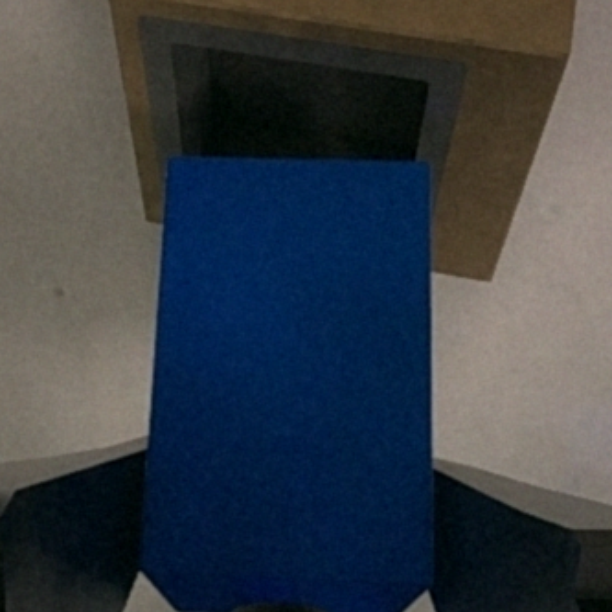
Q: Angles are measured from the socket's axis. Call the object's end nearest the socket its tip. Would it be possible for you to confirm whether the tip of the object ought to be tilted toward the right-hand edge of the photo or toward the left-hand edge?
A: It ought to be tilted toward the right-hand edge.
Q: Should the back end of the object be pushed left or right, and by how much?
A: Left, 11°
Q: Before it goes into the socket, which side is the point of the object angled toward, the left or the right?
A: It's angled toward the left.
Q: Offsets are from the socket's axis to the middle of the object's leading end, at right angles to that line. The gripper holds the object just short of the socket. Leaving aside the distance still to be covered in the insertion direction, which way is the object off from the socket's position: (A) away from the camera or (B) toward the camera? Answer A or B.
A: A
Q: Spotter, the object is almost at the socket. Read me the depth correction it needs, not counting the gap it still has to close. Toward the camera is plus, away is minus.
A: +4.2 mm
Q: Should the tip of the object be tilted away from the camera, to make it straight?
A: Yes
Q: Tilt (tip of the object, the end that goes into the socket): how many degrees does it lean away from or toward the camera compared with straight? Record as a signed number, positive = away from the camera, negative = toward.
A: -10°
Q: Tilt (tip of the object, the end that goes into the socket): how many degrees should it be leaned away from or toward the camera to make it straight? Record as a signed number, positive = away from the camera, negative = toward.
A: 10°
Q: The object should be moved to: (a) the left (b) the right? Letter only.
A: a
